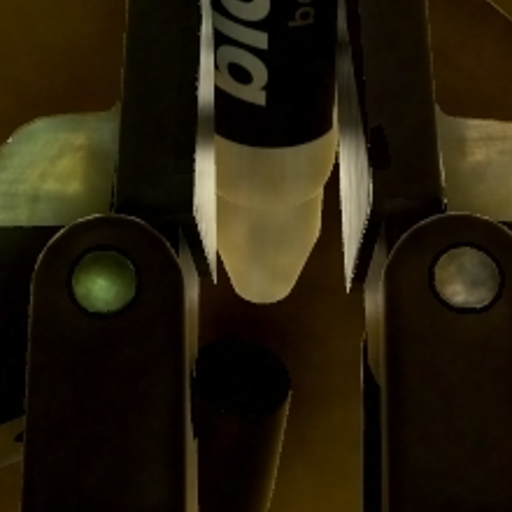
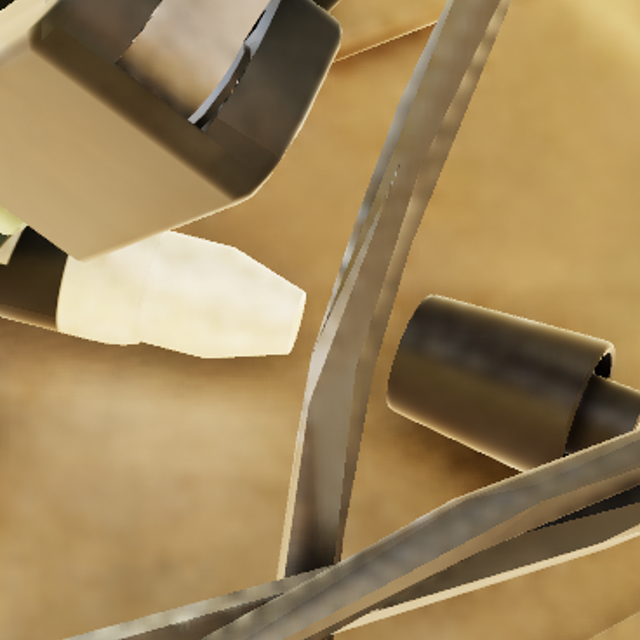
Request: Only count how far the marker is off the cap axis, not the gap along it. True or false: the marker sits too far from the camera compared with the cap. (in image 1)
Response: True
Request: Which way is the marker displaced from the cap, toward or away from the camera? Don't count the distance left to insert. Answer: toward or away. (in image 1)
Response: away
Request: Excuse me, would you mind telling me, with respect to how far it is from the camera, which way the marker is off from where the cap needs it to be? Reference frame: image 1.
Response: Too far from the camera
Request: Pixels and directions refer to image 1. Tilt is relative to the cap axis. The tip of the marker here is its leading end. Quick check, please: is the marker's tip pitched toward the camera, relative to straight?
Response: No
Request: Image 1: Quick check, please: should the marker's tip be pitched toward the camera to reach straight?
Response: Yes
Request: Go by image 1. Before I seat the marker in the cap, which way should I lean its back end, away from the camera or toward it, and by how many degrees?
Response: Away from the camera, by 4 degrees.
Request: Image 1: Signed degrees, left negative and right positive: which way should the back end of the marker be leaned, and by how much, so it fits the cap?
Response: +10°
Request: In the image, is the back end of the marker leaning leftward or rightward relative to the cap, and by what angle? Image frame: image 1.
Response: Leftward, 10°
